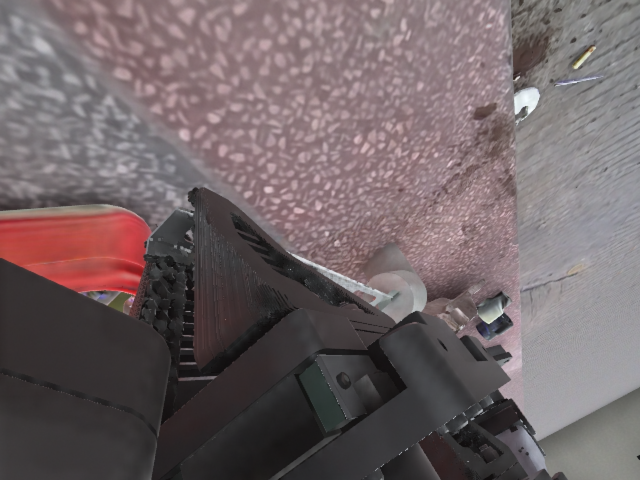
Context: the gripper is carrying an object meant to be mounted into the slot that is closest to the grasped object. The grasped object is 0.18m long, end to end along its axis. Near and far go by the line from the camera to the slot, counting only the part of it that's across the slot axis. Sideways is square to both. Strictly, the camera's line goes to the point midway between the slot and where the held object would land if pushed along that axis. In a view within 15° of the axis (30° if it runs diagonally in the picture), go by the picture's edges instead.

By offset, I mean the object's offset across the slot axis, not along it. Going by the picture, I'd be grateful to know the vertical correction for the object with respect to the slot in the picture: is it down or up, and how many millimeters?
Up, 2 mm
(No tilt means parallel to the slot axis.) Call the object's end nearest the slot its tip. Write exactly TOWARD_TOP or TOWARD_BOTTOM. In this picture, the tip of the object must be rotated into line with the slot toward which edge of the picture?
TOWARD_TOP
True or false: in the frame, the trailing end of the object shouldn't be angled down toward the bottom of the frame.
False
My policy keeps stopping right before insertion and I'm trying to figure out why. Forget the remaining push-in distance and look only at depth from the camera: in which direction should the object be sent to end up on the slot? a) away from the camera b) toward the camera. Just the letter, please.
b
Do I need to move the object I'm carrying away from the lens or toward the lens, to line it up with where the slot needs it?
I need to move it toward the lens.
